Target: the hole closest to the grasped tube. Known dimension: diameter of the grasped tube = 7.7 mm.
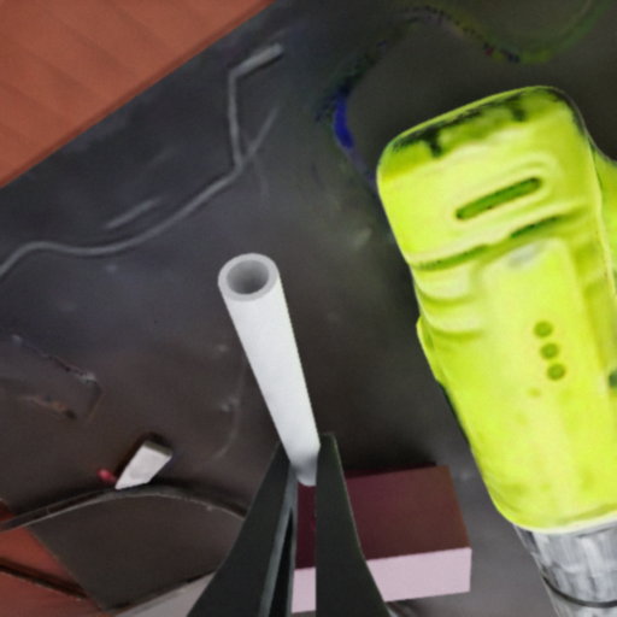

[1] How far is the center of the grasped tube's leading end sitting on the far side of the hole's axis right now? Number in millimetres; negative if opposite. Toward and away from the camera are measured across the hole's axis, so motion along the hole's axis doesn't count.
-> +0.4
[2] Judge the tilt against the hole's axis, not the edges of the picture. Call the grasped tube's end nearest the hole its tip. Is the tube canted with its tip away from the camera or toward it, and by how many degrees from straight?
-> Tip away from the camera, 14.1°
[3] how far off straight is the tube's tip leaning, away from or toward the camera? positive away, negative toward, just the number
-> +14.1°
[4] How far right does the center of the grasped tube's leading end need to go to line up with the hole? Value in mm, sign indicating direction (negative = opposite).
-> -0.3
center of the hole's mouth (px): (326,520)
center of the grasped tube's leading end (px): (310,470)
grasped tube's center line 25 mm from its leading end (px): (298,433)
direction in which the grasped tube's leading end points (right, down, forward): [0.10, 0.57, 0.82]
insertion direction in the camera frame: [0.18, 0.73, 0.65]
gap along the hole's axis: 26.0 mm
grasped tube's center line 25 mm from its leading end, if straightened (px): (289,410)
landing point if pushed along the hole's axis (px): (326,518)
